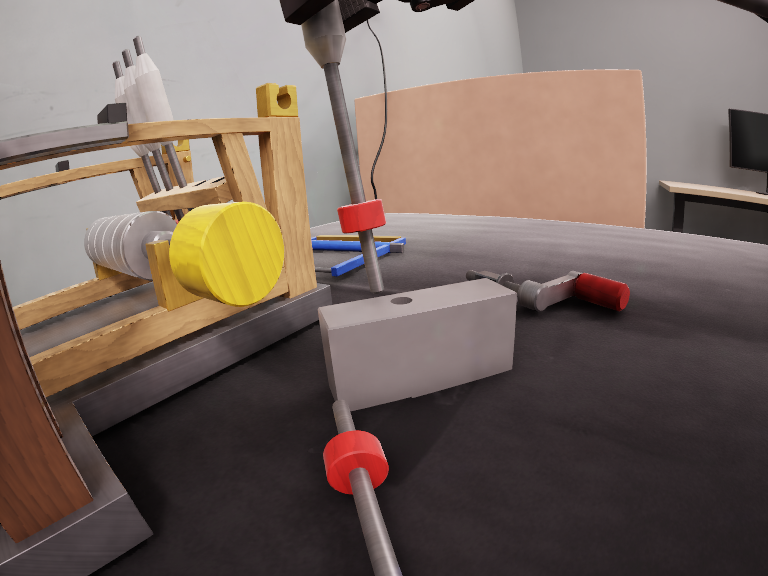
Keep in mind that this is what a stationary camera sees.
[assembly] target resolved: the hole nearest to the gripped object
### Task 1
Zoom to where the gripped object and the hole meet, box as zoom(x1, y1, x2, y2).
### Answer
zoom(330, 210, 440, 320)
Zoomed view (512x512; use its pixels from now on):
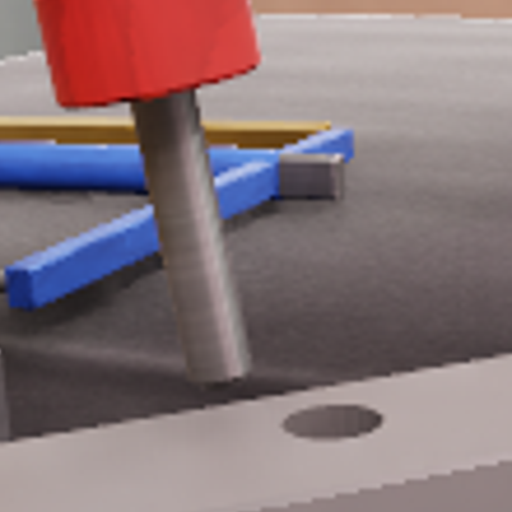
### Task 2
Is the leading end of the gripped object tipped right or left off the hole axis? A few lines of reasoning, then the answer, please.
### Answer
Leading end at (223,385)
20 mm back along its center line: (163,100)
If it were straight, that would be at (200,97)
The difference has a component of 37.9 px left
At about 15.1 px/mm, that's 37.9 / 15.1 = 2.5 mm
Its back end leans asin(2.5 / 20) = 7° that way, so its leading end points right
Answer: right
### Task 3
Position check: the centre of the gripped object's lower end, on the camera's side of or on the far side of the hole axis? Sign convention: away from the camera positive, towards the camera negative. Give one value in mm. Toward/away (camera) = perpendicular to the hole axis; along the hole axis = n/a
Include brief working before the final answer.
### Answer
Leading end at (223,385), hole at (332,422)
Gap along the axis ≈ 2.0 mm
Pushed straight in, it lands at (225,412)
Its miss has a component of 17.6 px away from the camera
Scale that way ≈ 4.95 px/mm
Offset = 17.6 / 4.95 = 3.6 mm
Answer: 3.6
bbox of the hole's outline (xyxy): [281, 404, 384, 440]
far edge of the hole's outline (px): (330,404)
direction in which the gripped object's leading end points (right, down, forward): [0.20, 0.95, 0.26]
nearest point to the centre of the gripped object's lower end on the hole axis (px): (331,394)
